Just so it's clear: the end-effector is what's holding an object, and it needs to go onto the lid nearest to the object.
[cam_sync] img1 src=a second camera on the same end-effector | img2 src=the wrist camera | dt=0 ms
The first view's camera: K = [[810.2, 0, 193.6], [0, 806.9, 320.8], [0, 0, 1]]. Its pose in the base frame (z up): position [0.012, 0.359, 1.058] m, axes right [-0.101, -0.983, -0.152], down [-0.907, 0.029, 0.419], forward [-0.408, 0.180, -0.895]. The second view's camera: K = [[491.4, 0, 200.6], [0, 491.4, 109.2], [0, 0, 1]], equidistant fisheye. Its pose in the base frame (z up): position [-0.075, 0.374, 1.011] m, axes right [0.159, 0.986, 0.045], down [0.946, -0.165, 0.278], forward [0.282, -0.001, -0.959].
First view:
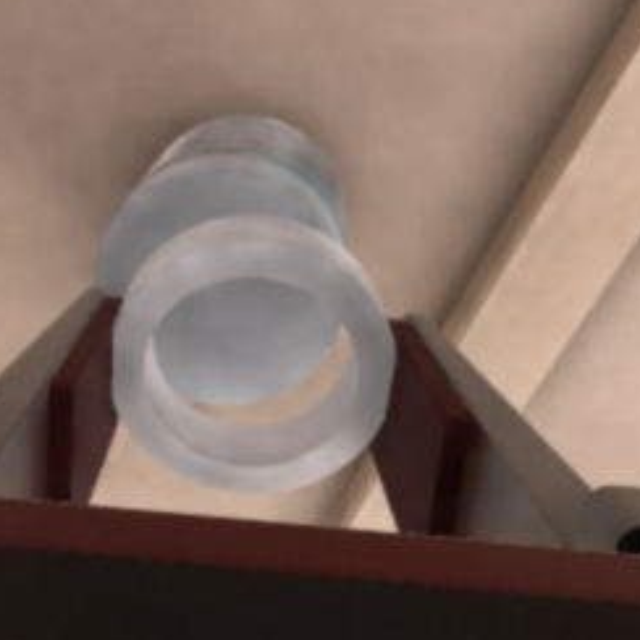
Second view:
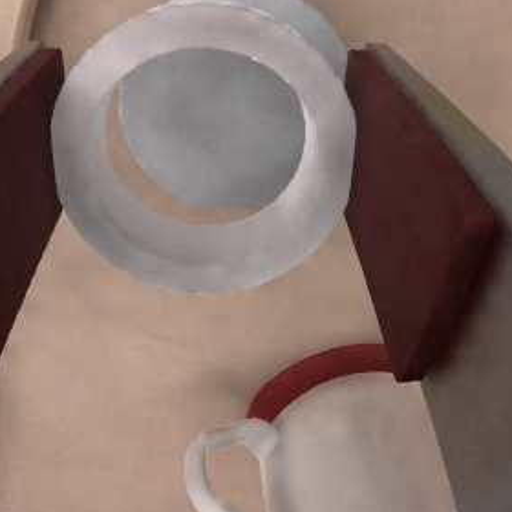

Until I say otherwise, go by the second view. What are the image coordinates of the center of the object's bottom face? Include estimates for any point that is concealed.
[204, 136]
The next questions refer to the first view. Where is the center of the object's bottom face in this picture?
[250, 340]
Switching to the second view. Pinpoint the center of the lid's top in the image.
[240, 105]
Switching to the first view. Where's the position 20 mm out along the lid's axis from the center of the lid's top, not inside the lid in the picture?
[201, 342]
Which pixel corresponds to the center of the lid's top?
[216, 296]
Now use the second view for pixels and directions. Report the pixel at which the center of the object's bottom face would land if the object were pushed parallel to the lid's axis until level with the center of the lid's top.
[200, 107]
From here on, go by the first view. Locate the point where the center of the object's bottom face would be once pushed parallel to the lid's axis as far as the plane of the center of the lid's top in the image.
[259, 300]
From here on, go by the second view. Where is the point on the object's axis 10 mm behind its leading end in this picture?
[202, 158]
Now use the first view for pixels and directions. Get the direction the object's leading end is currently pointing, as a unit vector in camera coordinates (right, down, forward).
[0.07, -0.43, 0.90]
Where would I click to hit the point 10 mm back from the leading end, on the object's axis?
[250, 368]
